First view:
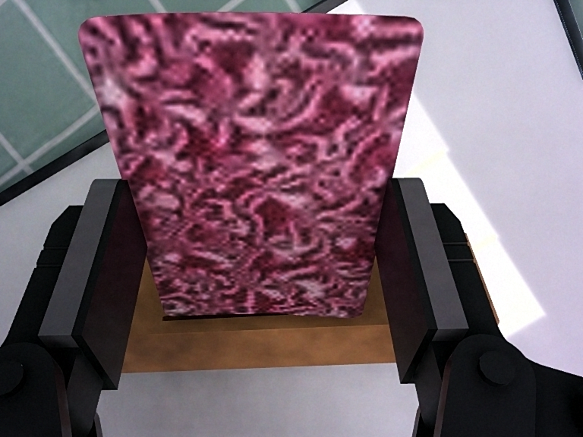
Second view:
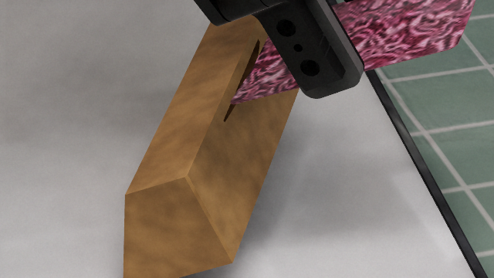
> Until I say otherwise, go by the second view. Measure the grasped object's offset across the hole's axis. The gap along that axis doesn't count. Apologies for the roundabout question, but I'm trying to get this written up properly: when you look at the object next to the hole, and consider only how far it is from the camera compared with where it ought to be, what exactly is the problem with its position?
It's too close to the camera
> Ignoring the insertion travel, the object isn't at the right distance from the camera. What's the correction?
Move it farther from the camera.
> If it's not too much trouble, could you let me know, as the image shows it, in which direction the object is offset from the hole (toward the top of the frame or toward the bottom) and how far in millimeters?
Toward the top of the frame, 5 mm
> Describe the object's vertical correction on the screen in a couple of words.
Move it down
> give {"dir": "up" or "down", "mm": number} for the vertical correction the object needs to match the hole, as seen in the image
{"dir": "down", "mm": 5}
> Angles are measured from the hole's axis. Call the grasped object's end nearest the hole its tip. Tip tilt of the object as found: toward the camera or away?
As found, the tip is tilted 4° away from the camera.
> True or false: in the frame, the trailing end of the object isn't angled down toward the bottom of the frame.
False
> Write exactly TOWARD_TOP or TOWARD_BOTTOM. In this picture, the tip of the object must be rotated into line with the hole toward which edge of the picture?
TOWARD_BOTTOM
